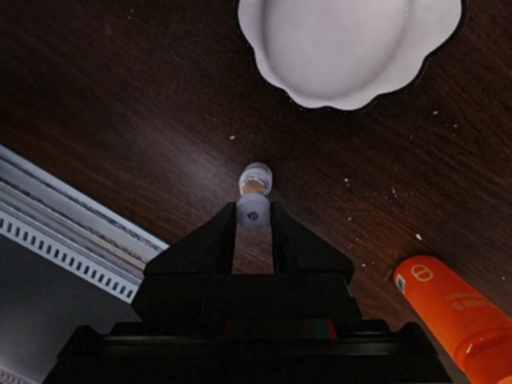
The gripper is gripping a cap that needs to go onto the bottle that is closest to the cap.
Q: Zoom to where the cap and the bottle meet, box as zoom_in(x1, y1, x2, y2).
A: zoom_in(200, 160, 300, 260)
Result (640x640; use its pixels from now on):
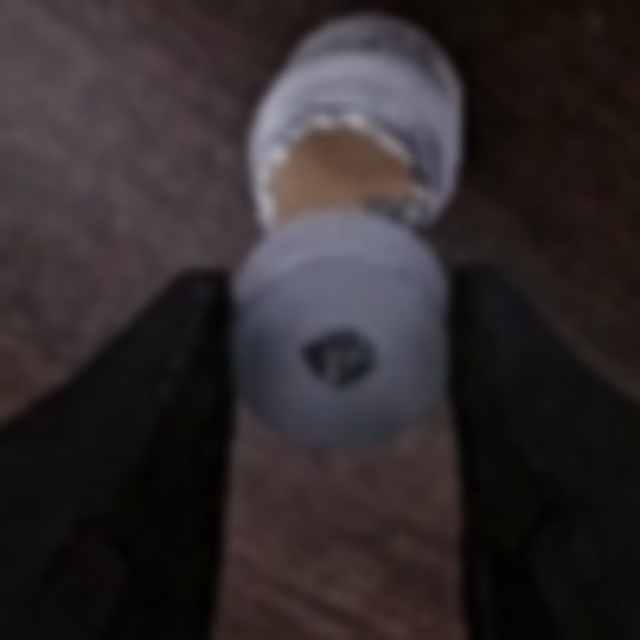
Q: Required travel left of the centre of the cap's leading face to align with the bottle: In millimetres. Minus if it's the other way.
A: +4.0
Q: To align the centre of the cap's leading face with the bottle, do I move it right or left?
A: Left
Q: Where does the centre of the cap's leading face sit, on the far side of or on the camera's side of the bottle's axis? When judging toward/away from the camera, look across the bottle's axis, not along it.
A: Far side
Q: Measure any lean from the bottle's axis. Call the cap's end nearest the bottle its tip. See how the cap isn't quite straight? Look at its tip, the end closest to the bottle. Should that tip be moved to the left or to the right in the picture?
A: Right
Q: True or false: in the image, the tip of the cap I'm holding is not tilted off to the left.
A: False
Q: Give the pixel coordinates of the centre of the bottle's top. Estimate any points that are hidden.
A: [339, 196]
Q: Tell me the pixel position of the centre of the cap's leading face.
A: [341, 307]
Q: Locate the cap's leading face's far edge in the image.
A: [314, 395]
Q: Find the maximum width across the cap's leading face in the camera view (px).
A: 215
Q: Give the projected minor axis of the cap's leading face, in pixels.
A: 188
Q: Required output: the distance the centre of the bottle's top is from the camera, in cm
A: 15.5 cm
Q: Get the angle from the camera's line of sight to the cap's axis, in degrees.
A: 28
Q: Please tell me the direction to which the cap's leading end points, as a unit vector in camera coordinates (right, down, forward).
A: [0.00, -0.40, 0.92]
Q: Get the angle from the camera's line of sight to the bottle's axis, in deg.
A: 20
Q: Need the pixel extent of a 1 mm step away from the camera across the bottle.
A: 7.4
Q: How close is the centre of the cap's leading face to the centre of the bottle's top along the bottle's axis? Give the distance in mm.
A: 12.0 mm
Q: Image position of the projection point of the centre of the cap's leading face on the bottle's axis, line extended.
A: [328, 229]
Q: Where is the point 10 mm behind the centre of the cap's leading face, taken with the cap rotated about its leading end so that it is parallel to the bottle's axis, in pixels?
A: [331, 343]
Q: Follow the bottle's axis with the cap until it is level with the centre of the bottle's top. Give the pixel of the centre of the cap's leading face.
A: [351, 269]
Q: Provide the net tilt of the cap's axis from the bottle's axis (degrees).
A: 7
